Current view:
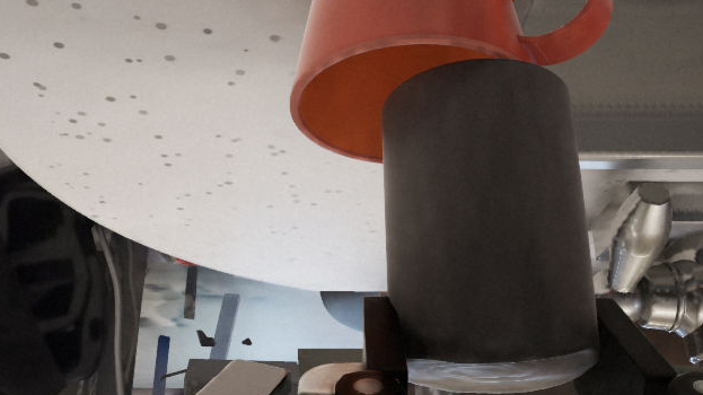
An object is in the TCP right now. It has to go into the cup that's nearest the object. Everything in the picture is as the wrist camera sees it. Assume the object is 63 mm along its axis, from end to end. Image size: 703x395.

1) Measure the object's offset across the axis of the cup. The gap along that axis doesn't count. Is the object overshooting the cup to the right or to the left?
right
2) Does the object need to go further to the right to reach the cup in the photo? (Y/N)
N
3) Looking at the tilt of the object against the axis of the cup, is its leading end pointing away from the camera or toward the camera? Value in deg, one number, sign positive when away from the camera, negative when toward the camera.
-1
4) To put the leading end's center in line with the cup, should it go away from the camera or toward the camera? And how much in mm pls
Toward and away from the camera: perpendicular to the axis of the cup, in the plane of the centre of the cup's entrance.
0.5 mm away
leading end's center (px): (474, 108)
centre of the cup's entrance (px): (413, 111)
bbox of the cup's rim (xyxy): [299, 46, 530, 161]
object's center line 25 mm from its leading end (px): (482, 207)
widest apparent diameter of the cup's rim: 231 px
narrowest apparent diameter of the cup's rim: 115 px
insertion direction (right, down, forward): [0.00, -0.92, 0.38]
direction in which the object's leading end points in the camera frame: [-0.01, -0.93, 0.38]
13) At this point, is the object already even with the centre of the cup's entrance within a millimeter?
yes
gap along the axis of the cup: 0.5 mm
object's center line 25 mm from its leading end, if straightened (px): (481, 207)
